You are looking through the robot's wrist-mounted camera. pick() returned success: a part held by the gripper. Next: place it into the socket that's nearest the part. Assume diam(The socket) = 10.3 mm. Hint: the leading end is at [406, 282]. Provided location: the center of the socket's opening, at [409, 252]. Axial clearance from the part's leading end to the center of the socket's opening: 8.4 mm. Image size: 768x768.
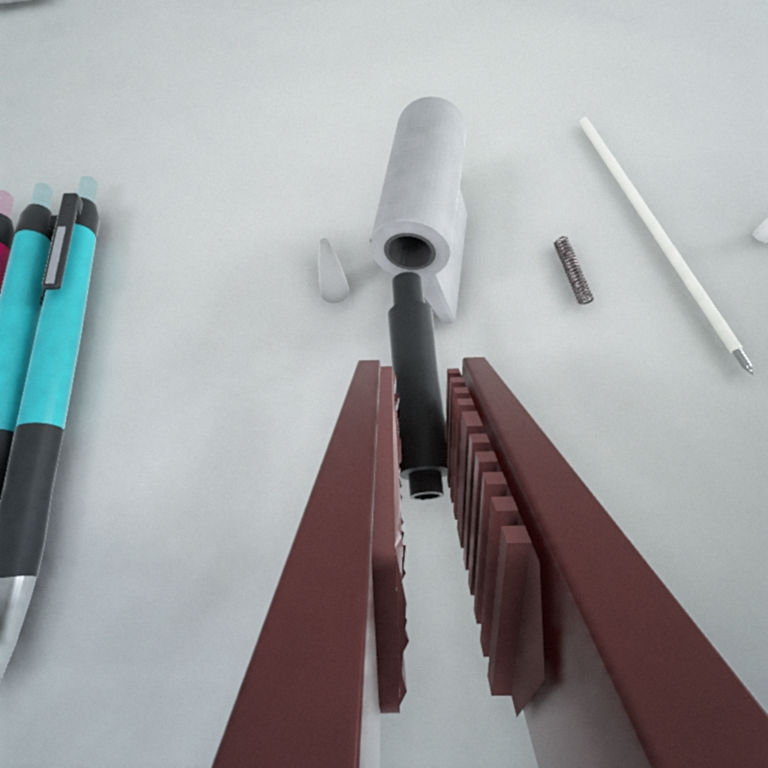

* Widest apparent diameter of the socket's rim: 44 px
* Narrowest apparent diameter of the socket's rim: 31 px
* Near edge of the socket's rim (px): [412, 236]
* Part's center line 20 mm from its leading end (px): [413, 358]
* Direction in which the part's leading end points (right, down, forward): [-0.05, -0.89, 0.46]
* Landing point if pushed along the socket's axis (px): [411, 253]
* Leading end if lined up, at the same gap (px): [404, 280]
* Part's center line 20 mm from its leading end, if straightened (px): [393, 359]
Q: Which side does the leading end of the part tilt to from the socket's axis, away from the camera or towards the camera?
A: Away
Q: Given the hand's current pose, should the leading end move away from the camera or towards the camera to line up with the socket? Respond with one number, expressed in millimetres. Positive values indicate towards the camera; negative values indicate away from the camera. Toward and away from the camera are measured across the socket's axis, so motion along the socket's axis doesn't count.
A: 0
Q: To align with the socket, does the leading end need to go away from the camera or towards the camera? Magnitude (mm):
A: 0 mm
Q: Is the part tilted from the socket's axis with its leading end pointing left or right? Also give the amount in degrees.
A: 12 deg left
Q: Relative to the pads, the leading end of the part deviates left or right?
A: Left
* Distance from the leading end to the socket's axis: 1 mm
